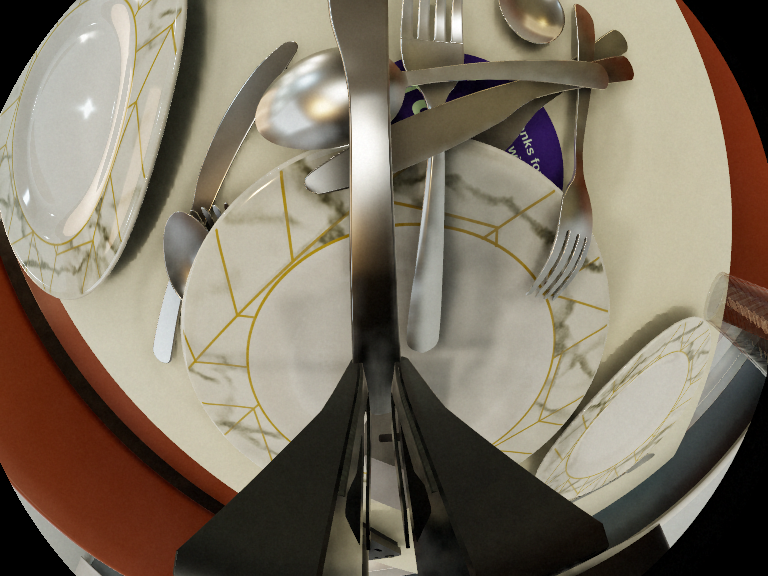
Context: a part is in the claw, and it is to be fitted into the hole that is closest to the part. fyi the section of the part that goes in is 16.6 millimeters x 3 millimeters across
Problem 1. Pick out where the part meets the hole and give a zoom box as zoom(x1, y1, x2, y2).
zoom(280, 250, 500, 470)
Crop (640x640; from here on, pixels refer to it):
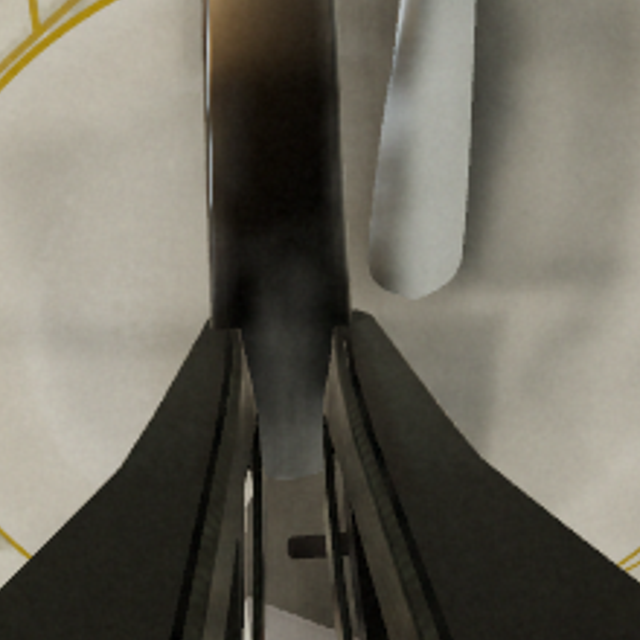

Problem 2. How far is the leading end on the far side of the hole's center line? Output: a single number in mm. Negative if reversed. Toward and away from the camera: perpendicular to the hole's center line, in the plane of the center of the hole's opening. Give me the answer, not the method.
-3.5

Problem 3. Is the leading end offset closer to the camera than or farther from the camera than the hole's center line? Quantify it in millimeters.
3.5 mm closer

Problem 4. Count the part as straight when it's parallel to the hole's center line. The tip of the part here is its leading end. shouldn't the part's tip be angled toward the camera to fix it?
yes

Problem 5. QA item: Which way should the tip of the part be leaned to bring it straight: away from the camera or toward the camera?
The tip should be leaned 3° toward the camera.

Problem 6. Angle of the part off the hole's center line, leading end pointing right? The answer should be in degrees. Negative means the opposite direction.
0

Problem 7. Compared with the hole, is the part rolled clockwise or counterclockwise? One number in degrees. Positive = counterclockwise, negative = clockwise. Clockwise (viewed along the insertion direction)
0

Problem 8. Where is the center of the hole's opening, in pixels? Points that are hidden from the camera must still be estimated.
(349, 543)

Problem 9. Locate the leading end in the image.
(288, 470)

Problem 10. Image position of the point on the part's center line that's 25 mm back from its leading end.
(280, 325)

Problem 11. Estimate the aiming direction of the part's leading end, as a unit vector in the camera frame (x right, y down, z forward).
[0.03, 0.91, 0.42]

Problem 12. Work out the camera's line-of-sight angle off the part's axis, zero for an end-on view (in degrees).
41

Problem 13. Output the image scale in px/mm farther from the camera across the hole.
5.0

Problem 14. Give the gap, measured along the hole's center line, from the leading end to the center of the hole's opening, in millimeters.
20.5

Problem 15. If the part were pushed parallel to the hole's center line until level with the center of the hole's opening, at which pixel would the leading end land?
(294, 563)

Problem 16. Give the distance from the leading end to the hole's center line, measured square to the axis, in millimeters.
8.8
